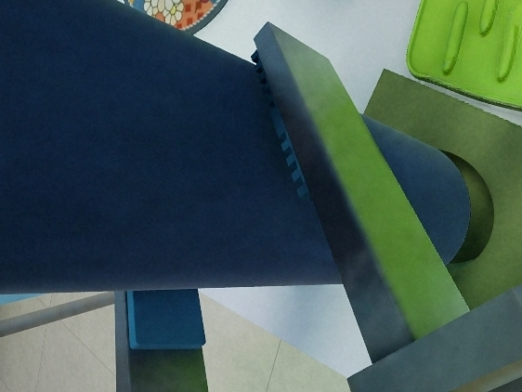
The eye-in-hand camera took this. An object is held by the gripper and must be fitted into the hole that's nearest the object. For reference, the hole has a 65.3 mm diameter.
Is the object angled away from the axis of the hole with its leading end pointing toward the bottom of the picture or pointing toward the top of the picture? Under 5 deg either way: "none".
down

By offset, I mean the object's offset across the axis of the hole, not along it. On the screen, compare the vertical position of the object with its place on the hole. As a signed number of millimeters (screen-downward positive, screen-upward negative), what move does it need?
+3.5 mm

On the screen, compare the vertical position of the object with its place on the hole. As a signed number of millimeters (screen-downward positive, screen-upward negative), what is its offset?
-3.5 mm

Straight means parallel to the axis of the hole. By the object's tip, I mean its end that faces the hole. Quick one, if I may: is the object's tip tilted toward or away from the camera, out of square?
Toward
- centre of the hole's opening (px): x=426, y=211
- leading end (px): x=402, y=210
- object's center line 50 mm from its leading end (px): x=336, y=196
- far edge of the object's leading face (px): x=347, y=226
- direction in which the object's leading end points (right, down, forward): [0.66, 0.17, 0.73]
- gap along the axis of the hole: 34.2 mm
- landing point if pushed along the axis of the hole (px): x=427, y=204
